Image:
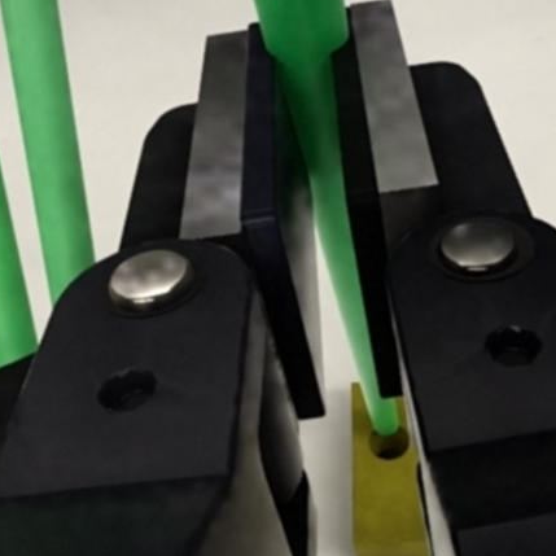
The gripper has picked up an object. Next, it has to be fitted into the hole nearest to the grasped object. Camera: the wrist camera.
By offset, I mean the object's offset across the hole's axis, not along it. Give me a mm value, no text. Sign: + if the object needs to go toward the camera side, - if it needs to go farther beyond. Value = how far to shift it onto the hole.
4
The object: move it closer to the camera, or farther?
Closer
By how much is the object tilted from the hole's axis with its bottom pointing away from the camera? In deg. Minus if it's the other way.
15
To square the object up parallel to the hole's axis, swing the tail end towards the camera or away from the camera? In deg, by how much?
15 degrees away
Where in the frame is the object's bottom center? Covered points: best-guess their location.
[386, 423]
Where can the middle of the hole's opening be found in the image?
[389, 441]
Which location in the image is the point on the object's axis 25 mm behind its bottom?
[382, 406]
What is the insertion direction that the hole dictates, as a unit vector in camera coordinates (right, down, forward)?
[0.05, 0.51, 0.86]
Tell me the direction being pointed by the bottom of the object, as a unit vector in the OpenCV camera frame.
[0.02, 0.26, 0.97]
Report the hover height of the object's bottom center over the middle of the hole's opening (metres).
0.005
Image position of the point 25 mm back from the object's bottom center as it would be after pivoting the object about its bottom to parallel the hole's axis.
[380, 384]
